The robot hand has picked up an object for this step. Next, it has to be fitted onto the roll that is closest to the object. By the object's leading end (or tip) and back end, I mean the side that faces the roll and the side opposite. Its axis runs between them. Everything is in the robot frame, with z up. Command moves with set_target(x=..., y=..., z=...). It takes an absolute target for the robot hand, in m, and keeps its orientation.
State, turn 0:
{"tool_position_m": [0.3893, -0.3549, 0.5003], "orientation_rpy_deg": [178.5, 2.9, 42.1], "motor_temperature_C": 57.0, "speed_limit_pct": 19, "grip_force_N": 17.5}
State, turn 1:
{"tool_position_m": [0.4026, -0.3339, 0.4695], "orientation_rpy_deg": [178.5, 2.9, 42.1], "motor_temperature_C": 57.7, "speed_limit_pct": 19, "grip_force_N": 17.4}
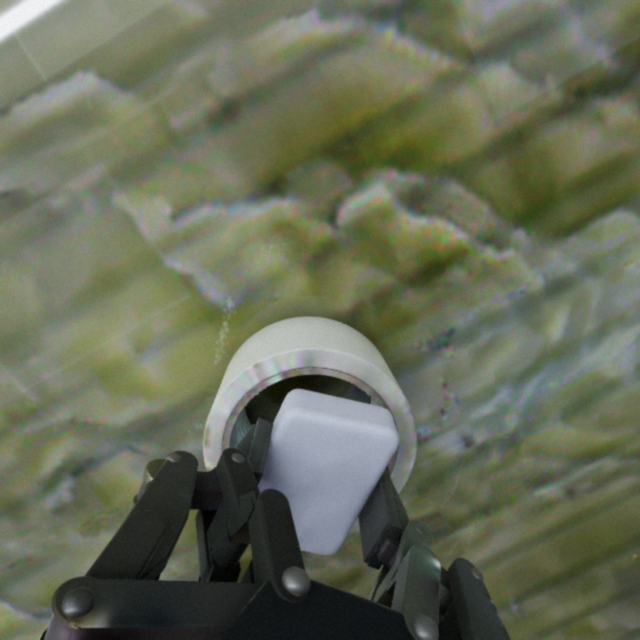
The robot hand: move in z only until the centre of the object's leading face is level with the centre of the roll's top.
set_target(x=0.4026, y=-0.3339, z=0.4647)
